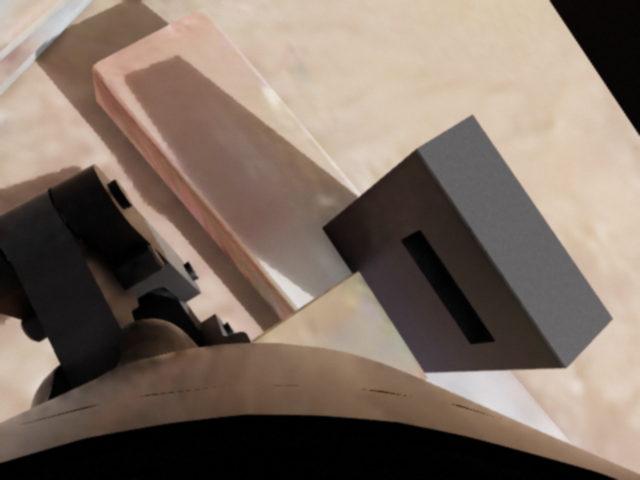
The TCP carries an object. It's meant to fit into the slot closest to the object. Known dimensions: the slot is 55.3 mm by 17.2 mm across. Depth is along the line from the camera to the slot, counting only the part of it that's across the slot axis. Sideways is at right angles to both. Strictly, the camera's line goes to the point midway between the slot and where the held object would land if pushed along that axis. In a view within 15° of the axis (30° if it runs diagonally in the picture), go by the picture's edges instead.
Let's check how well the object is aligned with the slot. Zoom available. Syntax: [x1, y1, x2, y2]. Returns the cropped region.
[290, 160, 590, 460]
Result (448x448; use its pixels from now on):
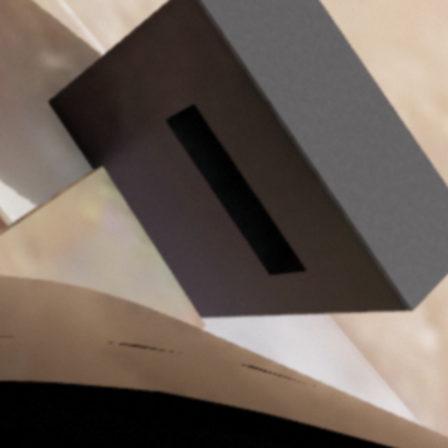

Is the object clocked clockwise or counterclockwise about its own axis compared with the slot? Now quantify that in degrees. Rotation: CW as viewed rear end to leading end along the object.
0°

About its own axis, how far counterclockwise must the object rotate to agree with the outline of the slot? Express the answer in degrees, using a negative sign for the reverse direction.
0

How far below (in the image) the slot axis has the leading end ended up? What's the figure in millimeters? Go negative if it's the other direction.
-3.2

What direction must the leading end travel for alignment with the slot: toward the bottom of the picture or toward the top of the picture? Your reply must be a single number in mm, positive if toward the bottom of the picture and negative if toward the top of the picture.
3.2

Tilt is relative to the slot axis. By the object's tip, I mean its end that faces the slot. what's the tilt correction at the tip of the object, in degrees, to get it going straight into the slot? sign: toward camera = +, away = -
+5°

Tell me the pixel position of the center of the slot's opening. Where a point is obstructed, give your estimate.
(233, 192)

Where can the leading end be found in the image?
(143, 248)

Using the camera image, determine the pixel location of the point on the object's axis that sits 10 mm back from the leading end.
(117, 269)

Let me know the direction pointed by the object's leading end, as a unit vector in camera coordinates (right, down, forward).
[0.74, -0.46, 0.50]

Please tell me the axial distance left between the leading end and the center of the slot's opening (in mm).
33.3

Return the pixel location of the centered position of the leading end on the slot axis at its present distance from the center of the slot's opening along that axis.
(150, 258)

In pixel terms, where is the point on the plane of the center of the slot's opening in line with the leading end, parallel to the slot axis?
(225, 183)
